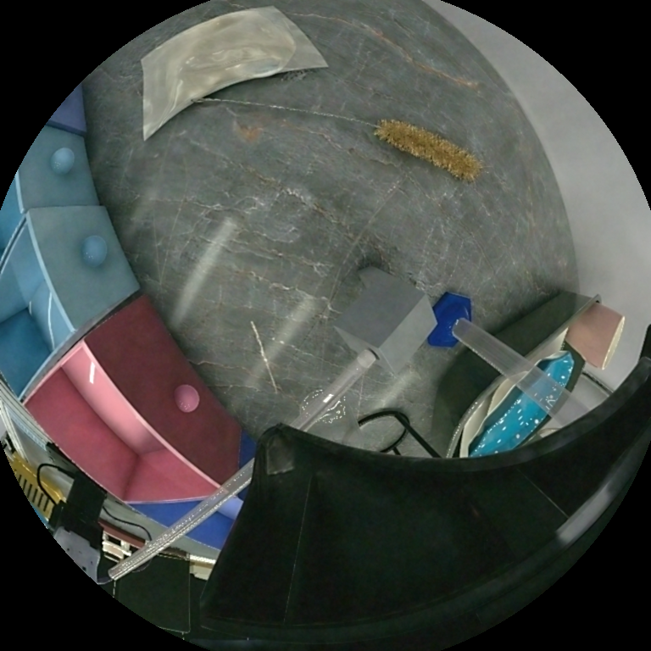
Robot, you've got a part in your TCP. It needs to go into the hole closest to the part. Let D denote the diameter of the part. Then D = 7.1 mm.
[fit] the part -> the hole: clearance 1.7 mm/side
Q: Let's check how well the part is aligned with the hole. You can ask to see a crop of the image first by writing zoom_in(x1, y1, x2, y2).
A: zoom_in(300, 320, 400, 420)
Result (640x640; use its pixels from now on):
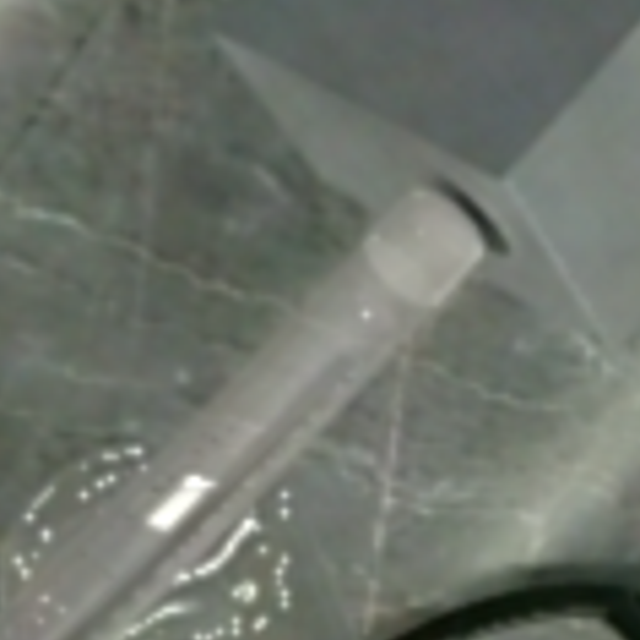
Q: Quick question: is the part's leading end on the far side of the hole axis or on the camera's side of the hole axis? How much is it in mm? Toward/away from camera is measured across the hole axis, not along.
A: 0 mm
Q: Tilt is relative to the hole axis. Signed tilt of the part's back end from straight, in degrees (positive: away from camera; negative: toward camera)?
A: -12°
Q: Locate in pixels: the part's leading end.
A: (445, 225)
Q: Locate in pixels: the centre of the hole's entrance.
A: (458, 207)
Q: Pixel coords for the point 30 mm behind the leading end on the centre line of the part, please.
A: (166, 518)
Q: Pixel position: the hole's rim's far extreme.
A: (448, 219)
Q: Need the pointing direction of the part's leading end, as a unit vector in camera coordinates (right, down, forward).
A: [0.69, -0.62, 0.37]
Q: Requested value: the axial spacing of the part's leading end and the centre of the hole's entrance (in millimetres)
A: 2 mm
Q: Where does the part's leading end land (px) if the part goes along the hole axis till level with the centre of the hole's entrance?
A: (459, 210)
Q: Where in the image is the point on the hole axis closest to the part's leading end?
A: (444, 223)
